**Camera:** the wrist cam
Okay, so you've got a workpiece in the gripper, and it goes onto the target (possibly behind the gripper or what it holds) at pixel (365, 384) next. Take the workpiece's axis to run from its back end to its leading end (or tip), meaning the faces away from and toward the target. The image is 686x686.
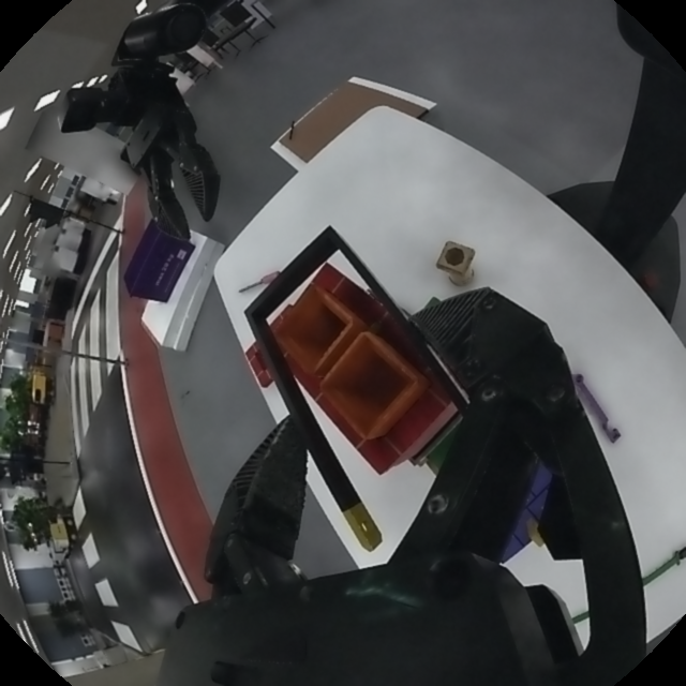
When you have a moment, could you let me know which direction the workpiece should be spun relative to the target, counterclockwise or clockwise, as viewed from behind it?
Counterclockwise
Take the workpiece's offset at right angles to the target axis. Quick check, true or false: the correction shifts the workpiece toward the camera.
True
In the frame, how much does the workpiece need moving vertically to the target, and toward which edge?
2.5 mm, toward the bottom edge
